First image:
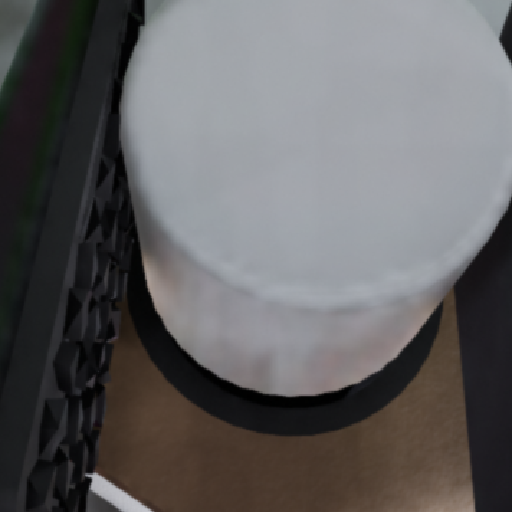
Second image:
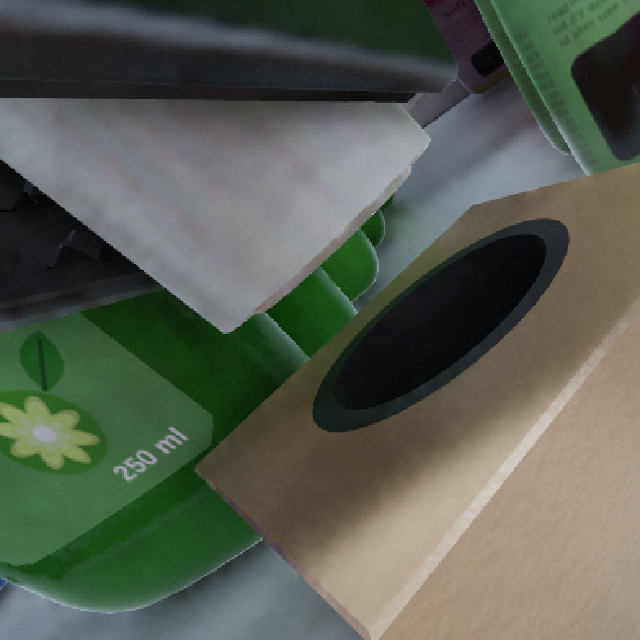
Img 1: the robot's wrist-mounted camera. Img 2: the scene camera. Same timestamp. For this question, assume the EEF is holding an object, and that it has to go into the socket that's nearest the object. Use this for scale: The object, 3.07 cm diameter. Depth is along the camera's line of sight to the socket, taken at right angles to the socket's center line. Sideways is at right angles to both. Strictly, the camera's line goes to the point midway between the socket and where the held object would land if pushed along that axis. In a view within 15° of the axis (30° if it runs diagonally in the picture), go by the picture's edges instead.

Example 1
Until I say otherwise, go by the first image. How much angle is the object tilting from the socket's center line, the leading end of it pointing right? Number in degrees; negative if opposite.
7

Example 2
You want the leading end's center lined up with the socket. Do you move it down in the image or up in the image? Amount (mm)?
2.0 mm up

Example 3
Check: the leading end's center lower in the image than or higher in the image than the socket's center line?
Lower

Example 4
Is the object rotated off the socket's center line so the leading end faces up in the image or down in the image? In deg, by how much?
0 degrees

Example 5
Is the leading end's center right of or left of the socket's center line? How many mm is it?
2.4 mm left

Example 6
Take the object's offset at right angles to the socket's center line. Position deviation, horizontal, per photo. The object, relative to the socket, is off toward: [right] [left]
Left

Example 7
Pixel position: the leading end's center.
[291, 253]

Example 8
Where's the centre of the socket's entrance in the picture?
[289, 273]

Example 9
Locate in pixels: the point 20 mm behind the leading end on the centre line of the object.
[309, 180]

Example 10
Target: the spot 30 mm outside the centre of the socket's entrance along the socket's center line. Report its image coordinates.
[352, 180]

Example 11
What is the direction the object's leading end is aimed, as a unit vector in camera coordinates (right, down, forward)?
[-0.08, 0.28, 0.96]

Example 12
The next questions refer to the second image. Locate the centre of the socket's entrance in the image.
[437, 314]

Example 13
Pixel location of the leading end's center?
[336, 239]

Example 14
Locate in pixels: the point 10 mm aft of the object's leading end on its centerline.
[257, 165]

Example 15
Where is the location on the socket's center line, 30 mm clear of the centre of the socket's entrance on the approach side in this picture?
[237, 82]

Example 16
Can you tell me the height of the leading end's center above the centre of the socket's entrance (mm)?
13.7

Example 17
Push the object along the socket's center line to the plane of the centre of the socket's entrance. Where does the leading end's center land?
[418, 330]

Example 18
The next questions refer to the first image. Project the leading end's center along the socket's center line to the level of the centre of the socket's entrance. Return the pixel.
[269, 287]

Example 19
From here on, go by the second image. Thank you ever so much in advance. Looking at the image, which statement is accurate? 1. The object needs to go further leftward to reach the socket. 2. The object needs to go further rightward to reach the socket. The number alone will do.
2

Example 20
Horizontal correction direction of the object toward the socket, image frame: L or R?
R

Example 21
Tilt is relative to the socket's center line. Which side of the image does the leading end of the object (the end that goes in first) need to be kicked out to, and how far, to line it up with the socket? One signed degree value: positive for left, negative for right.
5°

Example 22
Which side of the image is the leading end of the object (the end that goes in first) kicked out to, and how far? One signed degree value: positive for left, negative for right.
-5°
